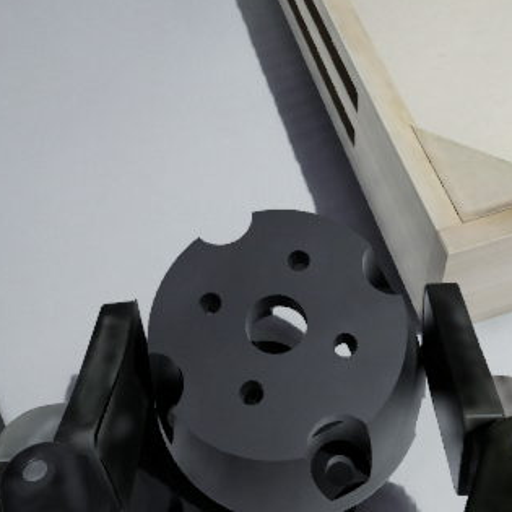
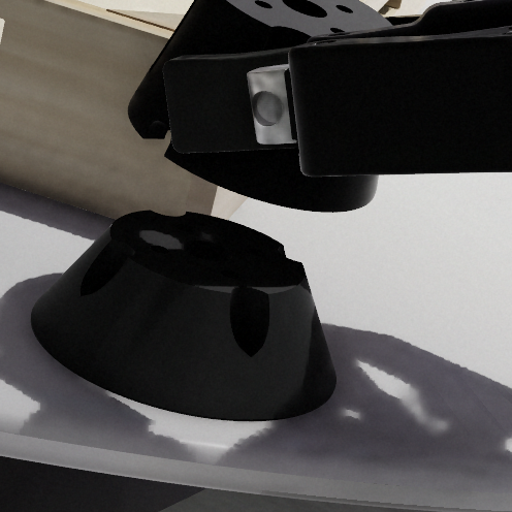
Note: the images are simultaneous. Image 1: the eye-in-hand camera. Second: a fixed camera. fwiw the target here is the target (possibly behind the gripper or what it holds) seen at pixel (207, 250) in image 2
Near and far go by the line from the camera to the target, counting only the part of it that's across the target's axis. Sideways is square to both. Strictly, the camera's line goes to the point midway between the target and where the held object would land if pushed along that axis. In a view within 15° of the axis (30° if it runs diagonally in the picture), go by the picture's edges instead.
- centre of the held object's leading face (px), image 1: [288, 374]
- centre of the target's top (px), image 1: [221, 423]
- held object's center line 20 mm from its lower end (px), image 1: [282, 350]
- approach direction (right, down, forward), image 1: [0.08, 0.55, 0.83]
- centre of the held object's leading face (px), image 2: [252, 148]
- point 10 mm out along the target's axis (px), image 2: [217, 212]
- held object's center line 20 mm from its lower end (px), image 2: [280, 73]
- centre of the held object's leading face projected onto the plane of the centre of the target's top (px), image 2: [232, 227]
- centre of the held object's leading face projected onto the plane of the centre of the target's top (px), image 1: [295, 402]
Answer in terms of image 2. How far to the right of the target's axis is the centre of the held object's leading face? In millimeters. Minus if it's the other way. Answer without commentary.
+4.4
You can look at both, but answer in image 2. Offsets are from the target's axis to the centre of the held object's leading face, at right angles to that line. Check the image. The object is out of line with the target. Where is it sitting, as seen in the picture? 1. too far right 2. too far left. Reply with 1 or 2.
1
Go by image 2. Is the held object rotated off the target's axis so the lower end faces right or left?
left
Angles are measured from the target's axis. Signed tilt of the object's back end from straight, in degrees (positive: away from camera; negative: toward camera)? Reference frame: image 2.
-2°
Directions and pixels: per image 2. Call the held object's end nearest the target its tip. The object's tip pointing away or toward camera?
away
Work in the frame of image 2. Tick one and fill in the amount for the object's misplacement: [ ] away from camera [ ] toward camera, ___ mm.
Away from camera, 19.3 mm
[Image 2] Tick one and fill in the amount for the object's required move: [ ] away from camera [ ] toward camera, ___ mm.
Toward camera, 19.3 mm
